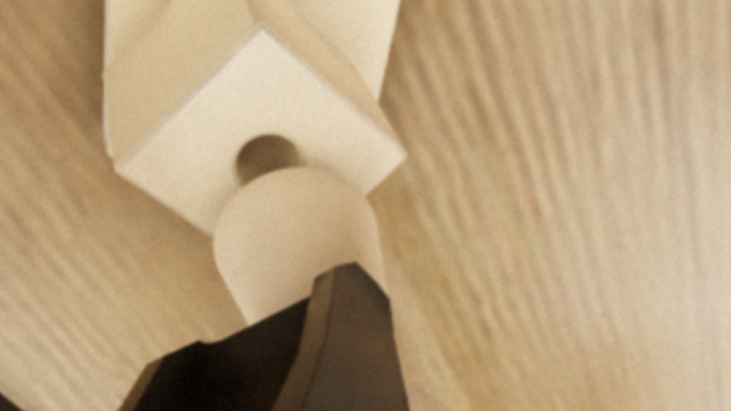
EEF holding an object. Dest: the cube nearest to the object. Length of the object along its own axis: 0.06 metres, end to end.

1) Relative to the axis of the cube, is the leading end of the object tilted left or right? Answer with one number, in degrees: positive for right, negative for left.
0
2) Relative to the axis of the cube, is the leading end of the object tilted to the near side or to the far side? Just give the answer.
far side
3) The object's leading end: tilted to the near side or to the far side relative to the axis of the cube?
far side
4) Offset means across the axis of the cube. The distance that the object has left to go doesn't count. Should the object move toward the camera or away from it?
toward
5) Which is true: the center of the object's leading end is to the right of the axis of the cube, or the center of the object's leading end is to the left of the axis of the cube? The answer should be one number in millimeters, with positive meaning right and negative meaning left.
0.2
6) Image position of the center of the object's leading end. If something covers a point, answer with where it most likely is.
[296, 240]
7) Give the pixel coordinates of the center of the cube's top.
[269, 165]
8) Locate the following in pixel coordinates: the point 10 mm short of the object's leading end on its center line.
[308, 275]
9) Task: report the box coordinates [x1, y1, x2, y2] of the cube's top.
[110, 18, 411, 282]
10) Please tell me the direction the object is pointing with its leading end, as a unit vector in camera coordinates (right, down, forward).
[-0.28, -0.55, 0.78]
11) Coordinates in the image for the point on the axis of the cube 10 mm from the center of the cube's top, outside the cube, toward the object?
[282, 203]
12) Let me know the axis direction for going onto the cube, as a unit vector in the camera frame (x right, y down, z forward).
[-0.31, -0.64, 0.70]
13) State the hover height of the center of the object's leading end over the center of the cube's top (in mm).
3.5 mm
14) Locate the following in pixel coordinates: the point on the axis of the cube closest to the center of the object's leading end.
[273, 178]
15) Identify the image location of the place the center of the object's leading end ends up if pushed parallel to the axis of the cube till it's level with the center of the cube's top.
[292, 227]
